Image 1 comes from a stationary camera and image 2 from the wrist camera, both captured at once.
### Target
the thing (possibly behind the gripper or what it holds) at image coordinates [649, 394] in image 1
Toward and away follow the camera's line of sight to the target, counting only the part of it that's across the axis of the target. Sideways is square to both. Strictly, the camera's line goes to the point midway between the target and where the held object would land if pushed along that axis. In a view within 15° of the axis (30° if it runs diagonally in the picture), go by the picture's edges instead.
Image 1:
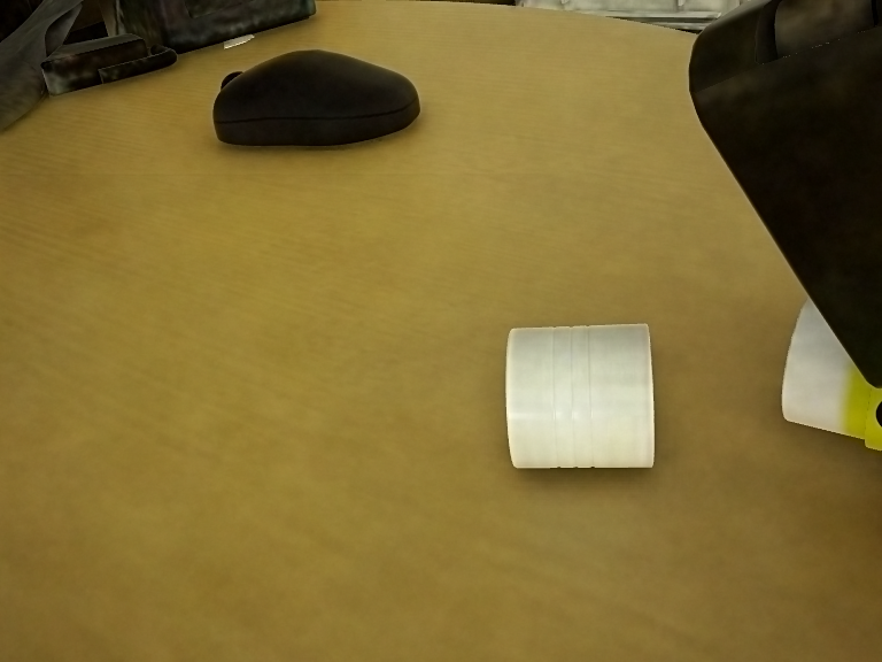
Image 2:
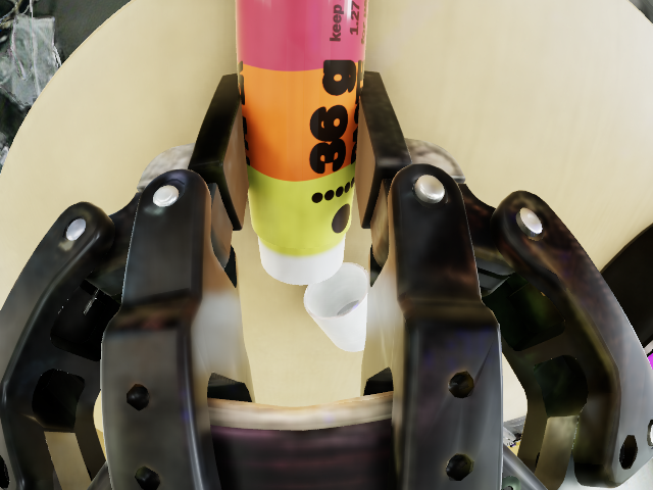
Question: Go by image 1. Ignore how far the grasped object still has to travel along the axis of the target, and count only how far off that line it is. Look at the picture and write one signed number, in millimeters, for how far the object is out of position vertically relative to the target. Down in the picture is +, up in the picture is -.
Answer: -7.4 mm
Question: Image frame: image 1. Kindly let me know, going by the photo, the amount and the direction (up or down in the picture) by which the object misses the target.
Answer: Up, 7.4 mm
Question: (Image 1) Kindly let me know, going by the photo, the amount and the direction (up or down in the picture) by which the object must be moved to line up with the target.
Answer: Down, 7.4 mm
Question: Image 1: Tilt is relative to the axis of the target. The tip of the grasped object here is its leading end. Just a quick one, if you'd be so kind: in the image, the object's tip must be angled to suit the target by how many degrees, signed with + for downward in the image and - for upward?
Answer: +14.4°
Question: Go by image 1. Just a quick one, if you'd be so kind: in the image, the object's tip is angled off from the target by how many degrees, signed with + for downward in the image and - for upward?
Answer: -14.4°
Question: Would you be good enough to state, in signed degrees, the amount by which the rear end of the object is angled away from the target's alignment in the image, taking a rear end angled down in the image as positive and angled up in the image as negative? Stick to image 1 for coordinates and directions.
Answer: +14.4°
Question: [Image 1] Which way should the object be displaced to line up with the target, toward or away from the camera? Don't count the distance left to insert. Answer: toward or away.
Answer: away
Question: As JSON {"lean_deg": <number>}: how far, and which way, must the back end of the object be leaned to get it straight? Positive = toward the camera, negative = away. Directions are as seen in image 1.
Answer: {"lean_deg": -22.3}
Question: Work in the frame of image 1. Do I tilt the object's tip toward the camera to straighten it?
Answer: Yes.
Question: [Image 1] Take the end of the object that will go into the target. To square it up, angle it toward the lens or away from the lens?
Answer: Toward the lens
